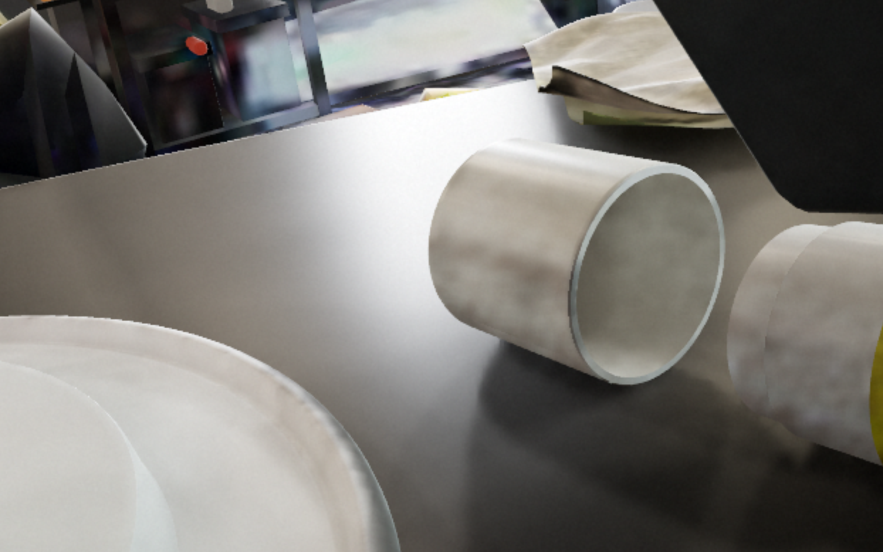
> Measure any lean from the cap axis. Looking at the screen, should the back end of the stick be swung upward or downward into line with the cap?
downward
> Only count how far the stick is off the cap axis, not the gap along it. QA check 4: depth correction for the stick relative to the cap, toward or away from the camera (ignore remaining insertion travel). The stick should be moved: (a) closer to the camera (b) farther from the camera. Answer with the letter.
a
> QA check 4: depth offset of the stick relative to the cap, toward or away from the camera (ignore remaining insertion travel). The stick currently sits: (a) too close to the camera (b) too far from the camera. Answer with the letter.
b
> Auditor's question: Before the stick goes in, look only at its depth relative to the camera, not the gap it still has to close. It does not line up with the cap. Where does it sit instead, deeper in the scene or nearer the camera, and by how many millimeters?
Deeper in the scene, 2.6 mm
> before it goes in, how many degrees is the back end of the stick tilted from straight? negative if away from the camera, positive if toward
+3°
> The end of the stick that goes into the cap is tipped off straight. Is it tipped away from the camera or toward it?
away
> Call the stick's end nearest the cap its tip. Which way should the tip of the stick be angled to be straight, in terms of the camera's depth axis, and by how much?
Toward the camera, 3°
